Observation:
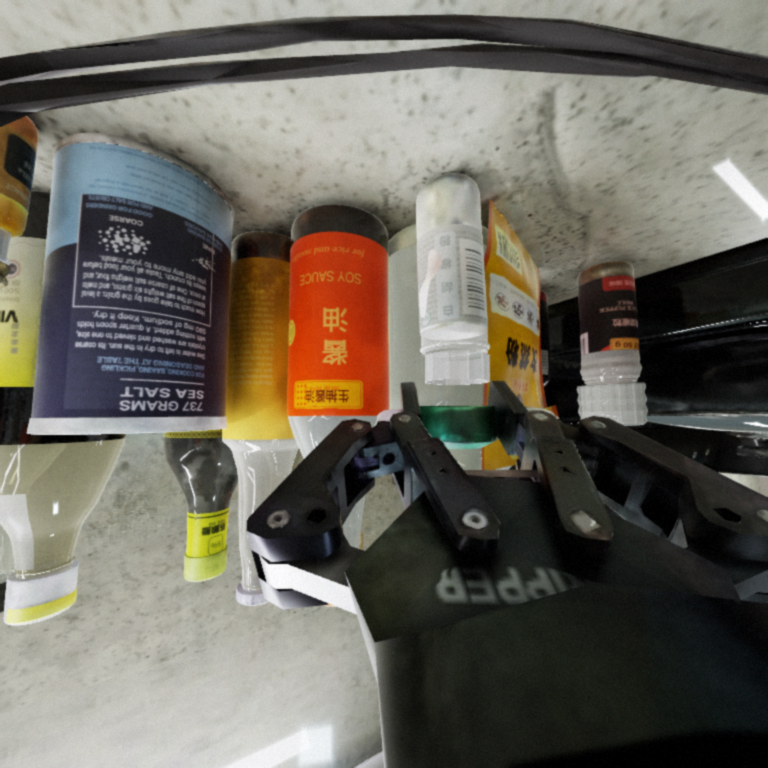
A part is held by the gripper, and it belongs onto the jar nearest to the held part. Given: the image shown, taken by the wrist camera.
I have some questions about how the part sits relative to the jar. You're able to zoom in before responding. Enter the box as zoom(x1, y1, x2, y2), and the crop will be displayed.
zoom(380, 350, 520, 490)
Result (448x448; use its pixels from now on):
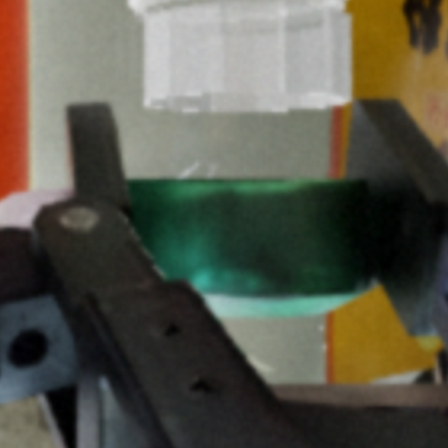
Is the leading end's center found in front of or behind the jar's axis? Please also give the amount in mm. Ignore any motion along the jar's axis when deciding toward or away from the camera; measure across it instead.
Can't tell exactly from this view: probably between 27 mm in front and 2 mm in front. A closer look or another angle would help.
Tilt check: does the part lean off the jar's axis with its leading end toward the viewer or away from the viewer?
Toward
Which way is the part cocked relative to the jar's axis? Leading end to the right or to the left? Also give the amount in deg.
0 deg
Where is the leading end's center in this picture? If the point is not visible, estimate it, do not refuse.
(233, 179)
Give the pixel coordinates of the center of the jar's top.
(242, 103)
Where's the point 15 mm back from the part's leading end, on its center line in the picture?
(235, 274)
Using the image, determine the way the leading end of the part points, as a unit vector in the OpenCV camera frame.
[-0.01, -1.00, 0.06]
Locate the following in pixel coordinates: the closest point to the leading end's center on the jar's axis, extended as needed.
(244, 181)
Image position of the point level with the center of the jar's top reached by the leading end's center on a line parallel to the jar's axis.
(232, 93)
